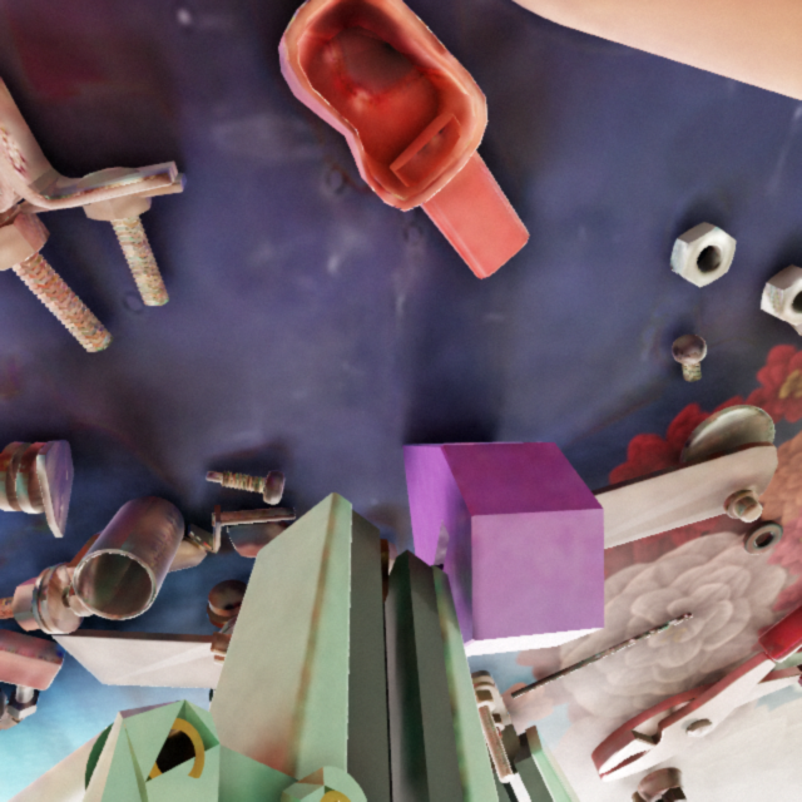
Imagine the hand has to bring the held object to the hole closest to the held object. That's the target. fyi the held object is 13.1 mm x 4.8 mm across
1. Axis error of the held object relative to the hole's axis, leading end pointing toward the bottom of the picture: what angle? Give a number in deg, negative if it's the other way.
0

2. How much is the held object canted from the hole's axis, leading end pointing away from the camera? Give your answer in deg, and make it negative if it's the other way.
-6

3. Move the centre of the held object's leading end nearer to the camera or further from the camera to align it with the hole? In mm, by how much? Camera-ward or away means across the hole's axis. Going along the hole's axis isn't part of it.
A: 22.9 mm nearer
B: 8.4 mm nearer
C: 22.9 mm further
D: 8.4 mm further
D

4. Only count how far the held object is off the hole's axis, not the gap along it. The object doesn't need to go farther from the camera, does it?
Yes, it does.

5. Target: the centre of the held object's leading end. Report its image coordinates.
(387, 571)

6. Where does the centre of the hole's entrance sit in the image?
(440, 552)

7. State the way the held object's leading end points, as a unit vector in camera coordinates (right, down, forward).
[0.99, -0.03, 0.13]

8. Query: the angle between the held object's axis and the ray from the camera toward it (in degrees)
85°

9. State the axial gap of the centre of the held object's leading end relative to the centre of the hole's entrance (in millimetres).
13.8 mm

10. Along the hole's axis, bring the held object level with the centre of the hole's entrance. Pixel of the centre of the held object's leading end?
(453, 566)
